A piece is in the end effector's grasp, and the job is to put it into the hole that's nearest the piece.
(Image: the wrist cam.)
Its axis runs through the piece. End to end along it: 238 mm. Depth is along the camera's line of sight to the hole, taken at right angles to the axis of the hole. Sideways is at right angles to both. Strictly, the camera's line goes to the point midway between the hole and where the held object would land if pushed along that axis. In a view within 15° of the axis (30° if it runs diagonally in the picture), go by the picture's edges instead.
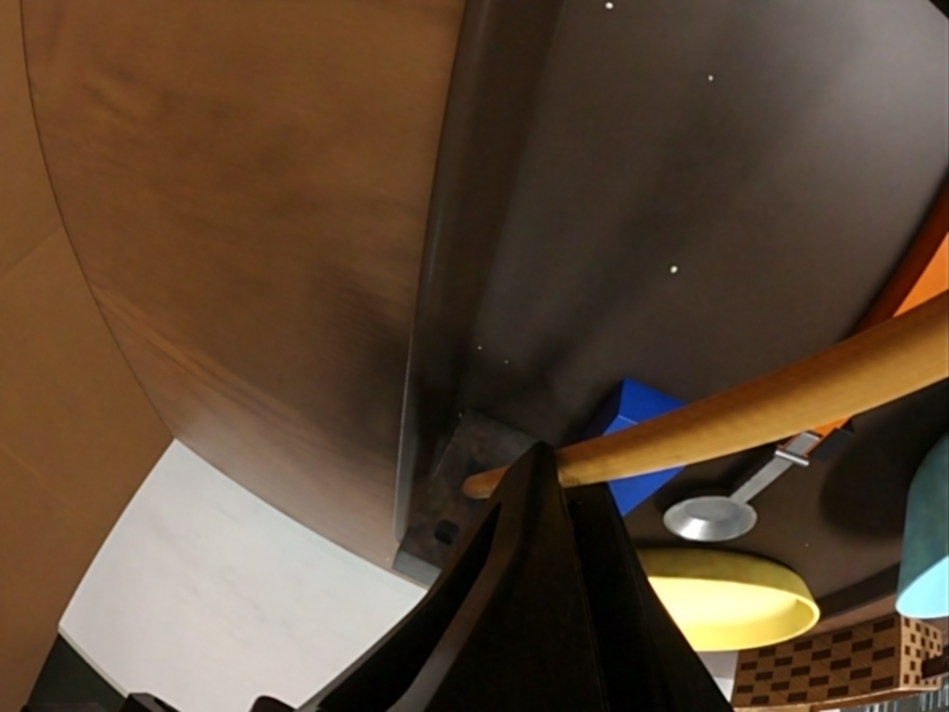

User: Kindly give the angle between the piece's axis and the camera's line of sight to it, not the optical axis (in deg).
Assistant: 17°
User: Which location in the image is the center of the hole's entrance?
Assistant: [474, 470]
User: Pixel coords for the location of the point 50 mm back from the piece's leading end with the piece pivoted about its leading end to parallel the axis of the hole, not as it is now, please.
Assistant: [517, 414]
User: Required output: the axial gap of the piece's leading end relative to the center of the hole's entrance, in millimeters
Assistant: 2 mm
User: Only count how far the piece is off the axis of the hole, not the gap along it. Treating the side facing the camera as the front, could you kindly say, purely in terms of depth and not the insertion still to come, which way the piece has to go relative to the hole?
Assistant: Toward the back
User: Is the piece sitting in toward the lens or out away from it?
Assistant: in
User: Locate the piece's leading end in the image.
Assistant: [471, 487]
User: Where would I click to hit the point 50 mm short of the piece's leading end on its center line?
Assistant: [533, 475]
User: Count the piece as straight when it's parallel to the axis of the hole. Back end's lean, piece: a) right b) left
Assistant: a
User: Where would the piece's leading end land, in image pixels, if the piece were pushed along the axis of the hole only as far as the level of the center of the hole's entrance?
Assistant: [470, 490]
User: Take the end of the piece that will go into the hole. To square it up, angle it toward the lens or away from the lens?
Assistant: Toward the lens
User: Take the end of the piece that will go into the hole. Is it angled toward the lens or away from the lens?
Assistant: Away from the lens
